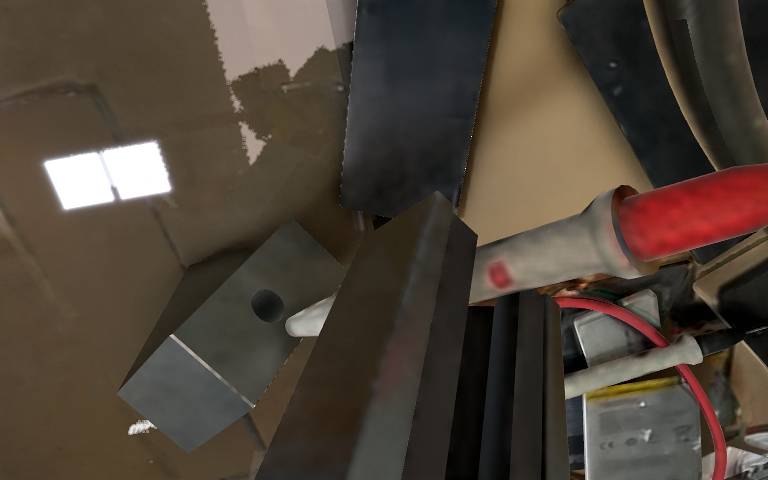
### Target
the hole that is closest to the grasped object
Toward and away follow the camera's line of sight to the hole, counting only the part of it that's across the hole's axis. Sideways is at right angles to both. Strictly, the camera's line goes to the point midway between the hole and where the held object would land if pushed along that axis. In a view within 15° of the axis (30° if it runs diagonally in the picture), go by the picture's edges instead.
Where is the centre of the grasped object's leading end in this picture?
(294, 326)
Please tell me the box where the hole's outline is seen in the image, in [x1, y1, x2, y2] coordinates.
[251, 289, 284, 322]
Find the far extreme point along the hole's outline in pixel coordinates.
(279, 296)
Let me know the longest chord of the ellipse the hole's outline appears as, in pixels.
37 px
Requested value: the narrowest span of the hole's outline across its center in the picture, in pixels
29 px
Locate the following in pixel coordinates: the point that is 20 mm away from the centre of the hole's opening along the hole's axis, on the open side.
(303, 273)
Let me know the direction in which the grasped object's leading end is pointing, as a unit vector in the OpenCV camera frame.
[-0.61, 0.26, 0.75]
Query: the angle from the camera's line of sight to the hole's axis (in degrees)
40°
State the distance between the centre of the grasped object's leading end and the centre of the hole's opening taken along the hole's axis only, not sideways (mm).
2.2 mm
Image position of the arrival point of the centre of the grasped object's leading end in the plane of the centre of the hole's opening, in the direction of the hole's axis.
(290, 329)
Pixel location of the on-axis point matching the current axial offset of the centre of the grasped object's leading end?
(271, 302)
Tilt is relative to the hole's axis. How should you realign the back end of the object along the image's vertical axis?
Tilt it up
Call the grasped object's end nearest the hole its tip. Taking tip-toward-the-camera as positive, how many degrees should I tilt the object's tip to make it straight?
14 degrees
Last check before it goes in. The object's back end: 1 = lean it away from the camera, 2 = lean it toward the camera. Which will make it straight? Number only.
1
